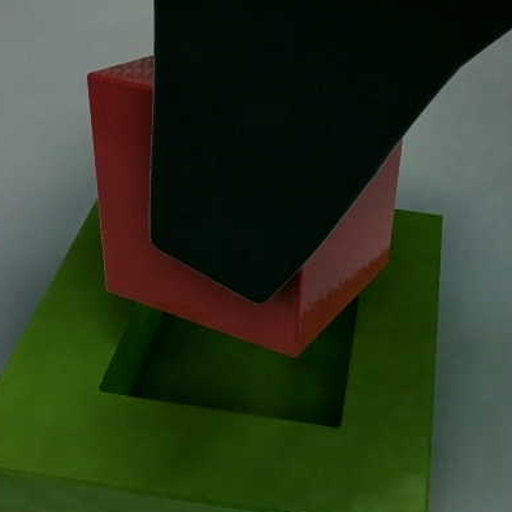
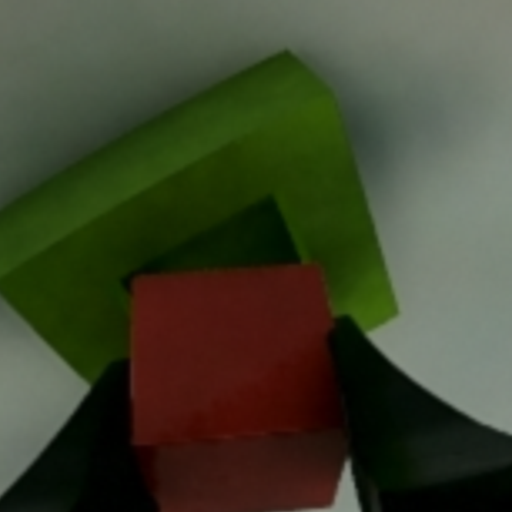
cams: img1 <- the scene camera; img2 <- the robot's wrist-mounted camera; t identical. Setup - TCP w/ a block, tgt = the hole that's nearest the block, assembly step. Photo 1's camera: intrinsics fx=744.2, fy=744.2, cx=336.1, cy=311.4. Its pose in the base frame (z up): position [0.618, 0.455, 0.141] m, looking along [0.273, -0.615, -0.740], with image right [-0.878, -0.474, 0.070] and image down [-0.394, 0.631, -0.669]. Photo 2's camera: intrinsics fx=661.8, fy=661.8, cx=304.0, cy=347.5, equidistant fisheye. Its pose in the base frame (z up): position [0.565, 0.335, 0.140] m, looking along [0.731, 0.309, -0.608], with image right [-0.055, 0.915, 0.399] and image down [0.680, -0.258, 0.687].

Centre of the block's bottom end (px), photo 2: (228, 325)
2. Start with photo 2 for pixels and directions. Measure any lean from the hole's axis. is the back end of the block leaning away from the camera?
yes
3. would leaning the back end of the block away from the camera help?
no
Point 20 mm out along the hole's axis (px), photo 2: (256, 354)
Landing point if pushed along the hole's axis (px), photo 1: (256, 310)
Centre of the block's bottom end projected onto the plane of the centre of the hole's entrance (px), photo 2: (215, 299)
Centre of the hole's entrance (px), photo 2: (228, 298)
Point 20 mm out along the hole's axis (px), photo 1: (241, 247)
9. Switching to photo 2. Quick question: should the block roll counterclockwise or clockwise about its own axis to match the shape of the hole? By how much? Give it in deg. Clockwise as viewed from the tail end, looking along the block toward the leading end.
Counterclockwise, 20 degrees
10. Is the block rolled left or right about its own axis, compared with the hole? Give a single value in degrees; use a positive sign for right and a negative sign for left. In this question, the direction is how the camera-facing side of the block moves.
+20
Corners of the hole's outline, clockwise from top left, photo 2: (104, 287), (280, 188), (330, 308), (186, 388)
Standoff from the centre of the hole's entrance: 9.7 mm
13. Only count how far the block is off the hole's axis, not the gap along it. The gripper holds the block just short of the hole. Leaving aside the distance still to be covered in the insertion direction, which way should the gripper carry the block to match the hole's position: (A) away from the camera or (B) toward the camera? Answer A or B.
A
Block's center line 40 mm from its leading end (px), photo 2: (245, 482)
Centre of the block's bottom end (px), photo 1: (255, 277)
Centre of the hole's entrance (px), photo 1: (243, 319)
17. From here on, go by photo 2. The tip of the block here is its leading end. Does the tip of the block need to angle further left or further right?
Further left
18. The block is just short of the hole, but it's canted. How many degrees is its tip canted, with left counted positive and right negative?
-16°
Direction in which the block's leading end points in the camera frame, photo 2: [-0.15, -0.81, 0.57]
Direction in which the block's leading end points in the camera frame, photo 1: [-0.07, 0.85, 0.52]
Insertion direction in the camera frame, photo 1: [-0.07, 0.67, 0.74]
